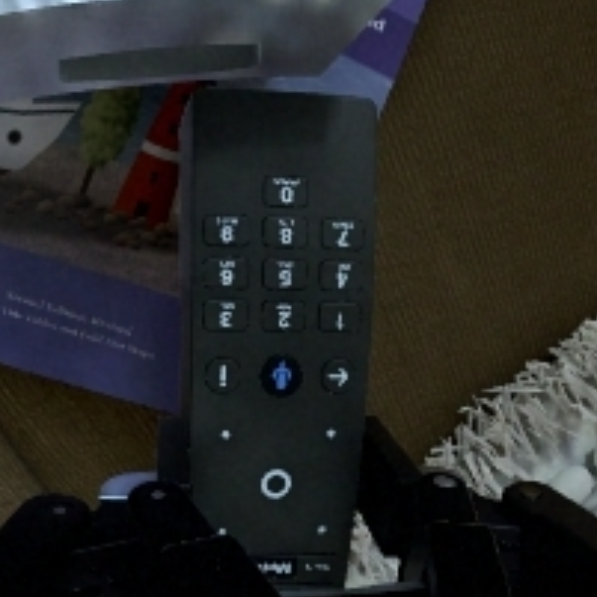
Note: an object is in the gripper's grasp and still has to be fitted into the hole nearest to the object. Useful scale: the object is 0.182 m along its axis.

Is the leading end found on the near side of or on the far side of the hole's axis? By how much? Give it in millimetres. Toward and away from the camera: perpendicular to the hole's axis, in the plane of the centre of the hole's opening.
Unclear from this view: somewhere between 4.0 mm to the far side and 14.0 mm to the far side. A closer look or another angle would help.
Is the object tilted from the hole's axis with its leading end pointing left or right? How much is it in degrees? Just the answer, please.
5.1° right
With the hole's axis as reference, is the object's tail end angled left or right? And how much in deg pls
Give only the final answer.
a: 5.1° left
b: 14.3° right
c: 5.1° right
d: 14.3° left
a
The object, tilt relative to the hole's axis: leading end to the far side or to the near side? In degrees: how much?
0.6° to the near side
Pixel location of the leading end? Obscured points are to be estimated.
(278, 97)
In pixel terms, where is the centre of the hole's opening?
(160, 63)
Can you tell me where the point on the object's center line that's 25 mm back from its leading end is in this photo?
(278, 197)
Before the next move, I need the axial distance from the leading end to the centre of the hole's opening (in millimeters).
8.9
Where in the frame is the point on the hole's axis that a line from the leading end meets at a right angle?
(163, 98)
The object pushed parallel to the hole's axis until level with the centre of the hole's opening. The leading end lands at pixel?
(274, 63)
